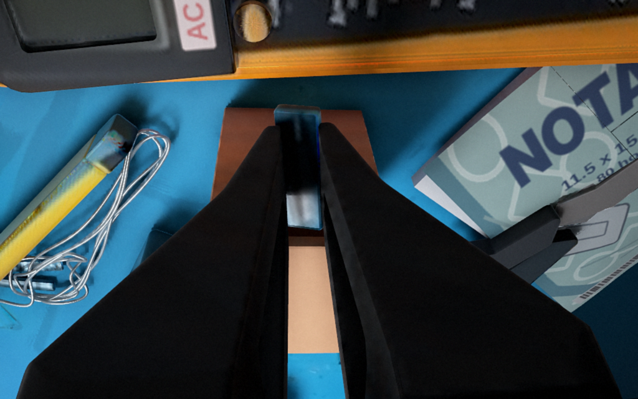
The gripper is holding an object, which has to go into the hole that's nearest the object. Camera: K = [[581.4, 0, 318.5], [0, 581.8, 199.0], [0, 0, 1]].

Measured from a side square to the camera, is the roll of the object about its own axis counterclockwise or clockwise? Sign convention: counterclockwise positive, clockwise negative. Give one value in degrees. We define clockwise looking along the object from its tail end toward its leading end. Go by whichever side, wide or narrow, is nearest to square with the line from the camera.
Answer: -18
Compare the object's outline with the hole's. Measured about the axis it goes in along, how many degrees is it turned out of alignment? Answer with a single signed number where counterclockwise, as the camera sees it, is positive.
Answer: -18 degrees
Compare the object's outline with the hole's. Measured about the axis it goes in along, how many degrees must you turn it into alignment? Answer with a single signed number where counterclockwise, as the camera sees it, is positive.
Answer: +18 degrees
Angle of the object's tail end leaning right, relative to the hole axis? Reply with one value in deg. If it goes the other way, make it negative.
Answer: -5
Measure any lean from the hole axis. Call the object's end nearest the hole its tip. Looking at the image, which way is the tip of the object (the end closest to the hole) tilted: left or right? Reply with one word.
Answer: right
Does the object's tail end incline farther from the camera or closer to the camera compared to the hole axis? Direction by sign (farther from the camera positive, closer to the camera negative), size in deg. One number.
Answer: 1
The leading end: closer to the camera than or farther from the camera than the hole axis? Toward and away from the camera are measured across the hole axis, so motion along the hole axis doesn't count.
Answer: closer
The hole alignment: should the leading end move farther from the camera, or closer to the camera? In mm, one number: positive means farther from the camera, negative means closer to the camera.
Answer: 3.0
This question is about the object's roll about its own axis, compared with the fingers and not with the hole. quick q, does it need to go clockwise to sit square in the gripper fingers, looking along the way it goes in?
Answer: no
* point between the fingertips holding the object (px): (300, 148)
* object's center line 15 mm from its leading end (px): (301, 168)
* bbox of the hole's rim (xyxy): [278, 216, 334, 236]
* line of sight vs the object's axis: 53°
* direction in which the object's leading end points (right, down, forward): [0.04, 0.82, 0.57]
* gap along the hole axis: 2.9 mm
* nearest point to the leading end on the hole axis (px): (306, 216)
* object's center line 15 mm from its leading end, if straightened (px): (307, 168)
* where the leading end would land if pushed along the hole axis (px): (304, 234)
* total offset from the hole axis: 3.1 mm
